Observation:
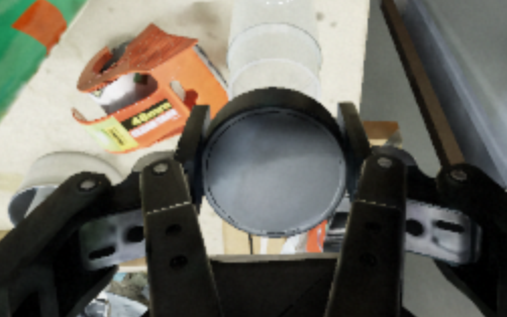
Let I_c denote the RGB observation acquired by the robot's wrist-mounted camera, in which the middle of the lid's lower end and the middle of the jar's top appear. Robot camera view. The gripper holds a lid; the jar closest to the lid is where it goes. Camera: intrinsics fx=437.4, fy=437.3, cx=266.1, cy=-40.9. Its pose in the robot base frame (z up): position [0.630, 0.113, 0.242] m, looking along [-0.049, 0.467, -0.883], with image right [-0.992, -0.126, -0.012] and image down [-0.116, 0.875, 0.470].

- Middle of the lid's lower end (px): (273, 151)
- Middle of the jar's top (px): (274, 94)
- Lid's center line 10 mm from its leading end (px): (273, 170)
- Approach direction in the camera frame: [0.01, -0.47, 0.88]
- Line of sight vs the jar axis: 45.1 deg
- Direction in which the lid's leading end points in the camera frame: [0.02, -0.18, 0.98]
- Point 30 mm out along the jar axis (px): (274, 154)
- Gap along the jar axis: 33 mm
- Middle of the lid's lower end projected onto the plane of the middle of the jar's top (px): (273, 85)

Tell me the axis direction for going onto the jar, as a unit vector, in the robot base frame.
[0.00, 0.00, -1.00]

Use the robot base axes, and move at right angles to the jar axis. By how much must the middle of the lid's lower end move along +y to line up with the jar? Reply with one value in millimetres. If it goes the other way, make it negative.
5

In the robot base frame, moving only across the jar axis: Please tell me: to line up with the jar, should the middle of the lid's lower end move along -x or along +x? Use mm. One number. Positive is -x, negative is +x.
1

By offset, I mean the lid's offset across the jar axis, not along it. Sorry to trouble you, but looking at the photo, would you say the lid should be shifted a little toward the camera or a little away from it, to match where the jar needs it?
away

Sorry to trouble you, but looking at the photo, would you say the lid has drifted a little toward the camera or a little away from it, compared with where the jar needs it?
toward

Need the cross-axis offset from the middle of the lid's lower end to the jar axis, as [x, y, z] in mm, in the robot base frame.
[-1.0, 5.1, 0.0]

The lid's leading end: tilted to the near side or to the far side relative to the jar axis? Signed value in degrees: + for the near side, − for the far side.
-17.5

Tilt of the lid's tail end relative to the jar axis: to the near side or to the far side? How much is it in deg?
Near side, 17.5 deg
